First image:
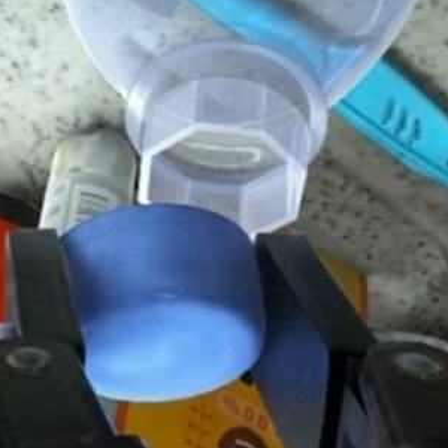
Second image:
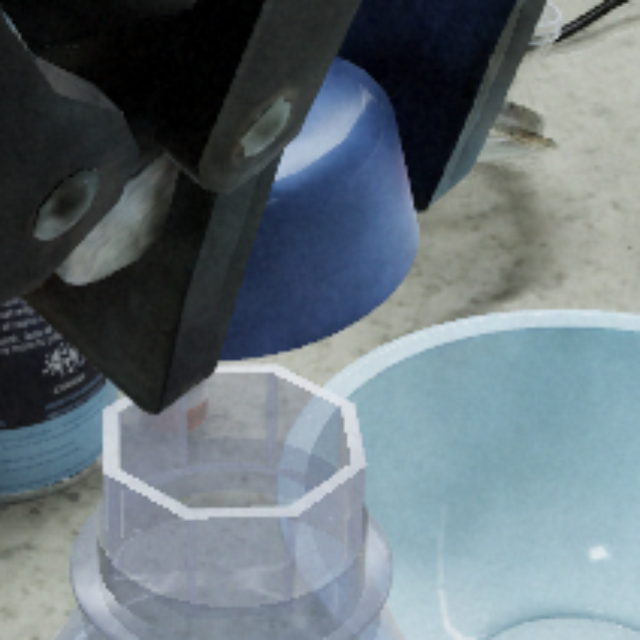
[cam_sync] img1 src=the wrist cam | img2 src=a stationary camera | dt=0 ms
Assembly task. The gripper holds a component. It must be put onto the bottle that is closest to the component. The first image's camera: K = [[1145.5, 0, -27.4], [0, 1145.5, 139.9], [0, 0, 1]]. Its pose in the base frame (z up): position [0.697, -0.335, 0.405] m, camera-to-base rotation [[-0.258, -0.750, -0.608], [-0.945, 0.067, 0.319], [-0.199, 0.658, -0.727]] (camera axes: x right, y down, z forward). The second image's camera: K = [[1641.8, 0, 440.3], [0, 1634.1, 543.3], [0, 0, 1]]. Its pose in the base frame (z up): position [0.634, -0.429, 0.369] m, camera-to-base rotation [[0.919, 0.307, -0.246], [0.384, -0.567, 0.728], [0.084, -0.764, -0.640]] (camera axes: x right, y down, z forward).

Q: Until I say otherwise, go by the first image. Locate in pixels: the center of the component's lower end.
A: (148, 266)

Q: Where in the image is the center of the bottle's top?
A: (219, 186)

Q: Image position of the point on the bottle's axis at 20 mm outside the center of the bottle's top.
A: (214, 282)

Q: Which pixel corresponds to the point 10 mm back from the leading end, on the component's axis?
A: (155, 323)

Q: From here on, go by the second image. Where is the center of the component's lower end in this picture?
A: (256, 260)

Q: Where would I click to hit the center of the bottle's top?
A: (233, 437)

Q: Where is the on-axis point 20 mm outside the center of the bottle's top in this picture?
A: (234, 258)

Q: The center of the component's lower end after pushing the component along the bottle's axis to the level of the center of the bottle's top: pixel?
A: (255, 374)

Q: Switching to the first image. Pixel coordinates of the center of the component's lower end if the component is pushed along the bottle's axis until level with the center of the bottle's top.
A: (155, 204)

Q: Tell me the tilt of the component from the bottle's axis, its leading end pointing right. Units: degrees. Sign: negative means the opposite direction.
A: -11

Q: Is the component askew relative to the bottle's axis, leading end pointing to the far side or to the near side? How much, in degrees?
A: near side, 8 deg

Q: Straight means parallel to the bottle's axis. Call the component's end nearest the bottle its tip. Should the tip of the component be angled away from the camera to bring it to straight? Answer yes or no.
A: yes

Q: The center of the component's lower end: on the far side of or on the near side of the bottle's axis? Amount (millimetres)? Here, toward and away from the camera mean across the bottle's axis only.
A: far side, 5.3 mm

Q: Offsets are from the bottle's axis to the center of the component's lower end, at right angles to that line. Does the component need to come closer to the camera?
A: Yes.

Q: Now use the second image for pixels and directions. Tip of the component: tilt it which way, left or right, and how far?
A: 13° to the left

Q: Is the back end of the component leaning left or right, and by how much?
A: Left, 13°
